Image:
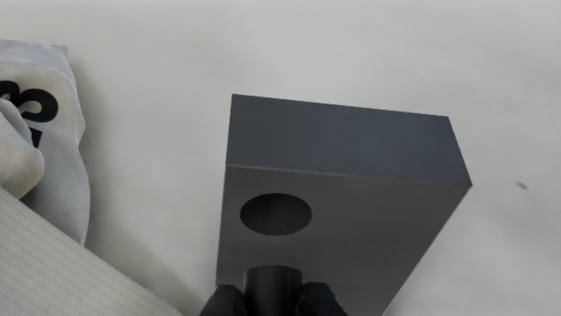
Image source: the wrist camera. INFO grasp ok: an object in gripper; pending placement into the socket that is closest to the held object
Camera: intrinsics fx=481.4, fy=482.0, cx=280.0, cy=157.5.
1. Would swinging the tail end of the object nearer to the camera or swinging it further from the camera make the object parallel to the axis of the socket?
Nearer
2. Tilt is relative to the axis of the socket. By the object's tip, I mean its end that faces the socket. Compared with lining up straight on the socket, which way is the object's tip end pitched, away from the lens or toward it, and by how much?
Toward the lens, 13.9°
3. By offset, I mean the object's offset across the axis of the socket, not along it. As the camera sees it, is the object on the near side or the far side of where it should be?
the far side
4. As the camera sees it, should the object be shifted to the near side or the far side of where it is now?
the near side
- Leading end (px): (273, 272)
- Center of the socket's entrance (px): (276, 215)
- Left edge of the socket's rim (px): (239, 215)
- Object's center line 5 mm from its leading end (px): (273, 293)
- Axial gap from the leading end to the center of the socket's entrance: 1.5 cm
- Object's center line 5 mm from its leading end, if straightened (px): (273, 291)
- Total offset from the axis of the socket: 0.3 cm
